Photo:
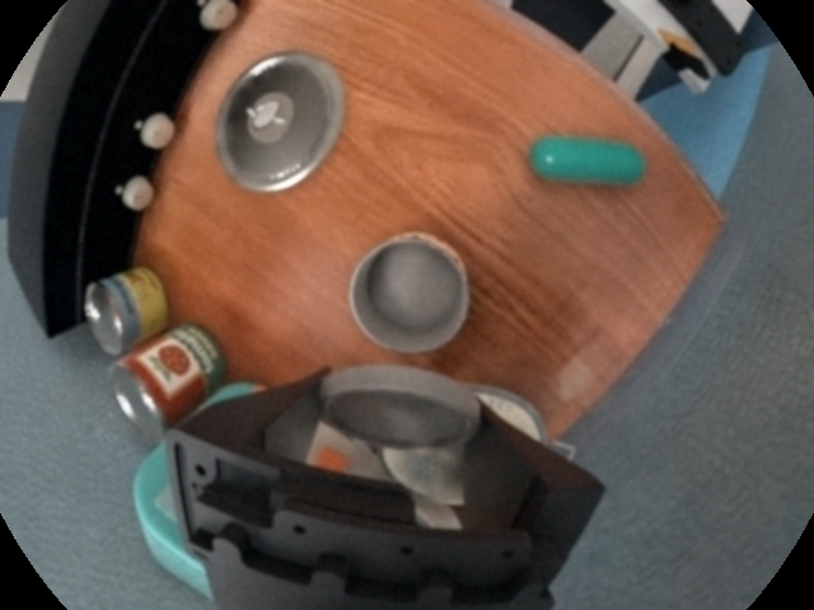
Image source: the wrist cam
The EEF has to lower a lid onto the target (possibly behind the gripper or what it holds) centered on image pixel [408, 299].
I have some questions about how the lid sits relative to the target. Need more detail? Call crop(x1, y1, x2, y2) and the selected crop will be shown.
crop(190, 160, 550, 520)
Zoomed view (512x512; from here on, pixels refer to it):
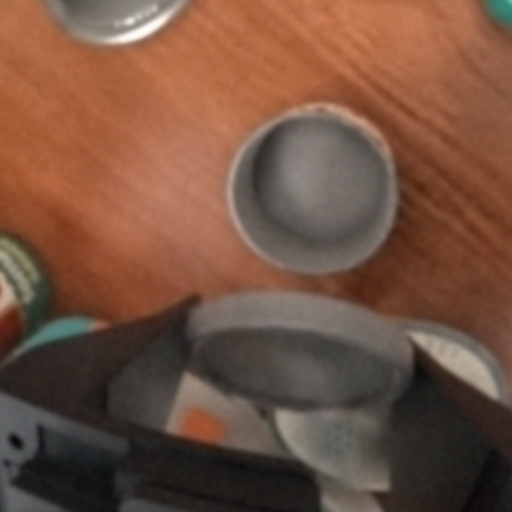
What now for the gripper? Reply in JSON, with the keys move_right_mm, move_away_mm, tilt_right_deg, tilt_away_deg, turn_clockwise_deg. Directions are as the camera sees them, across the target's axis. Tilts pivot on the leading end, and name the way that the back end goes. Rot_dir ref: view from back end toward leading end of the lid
{"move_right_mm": -11.9, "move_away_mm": -31.5, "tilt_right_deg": -8, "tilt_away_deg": -27, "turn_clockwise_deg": 0}
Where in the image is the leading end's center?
(298, 350)
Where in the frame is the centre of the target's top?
(311, 198)
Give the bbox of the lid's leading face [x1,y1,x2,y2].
[187, 289, 412, 390]
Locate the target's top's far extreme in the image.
(287, 272)
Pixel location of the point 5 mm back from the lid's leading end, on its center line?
(296, 365)
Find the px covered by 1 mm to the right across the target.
2.8
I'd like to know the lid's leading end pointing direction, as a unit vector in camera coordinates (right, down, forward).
[0.11, -0.72, 0.69]
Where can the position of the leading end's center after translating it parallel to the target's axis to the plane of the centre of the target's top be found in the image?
(316, 281)
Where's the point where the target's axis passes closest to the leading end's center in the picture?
(288, 246)
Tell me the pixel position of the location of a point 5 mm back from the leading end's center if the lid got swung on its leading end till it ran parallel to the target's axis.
(295, 360)
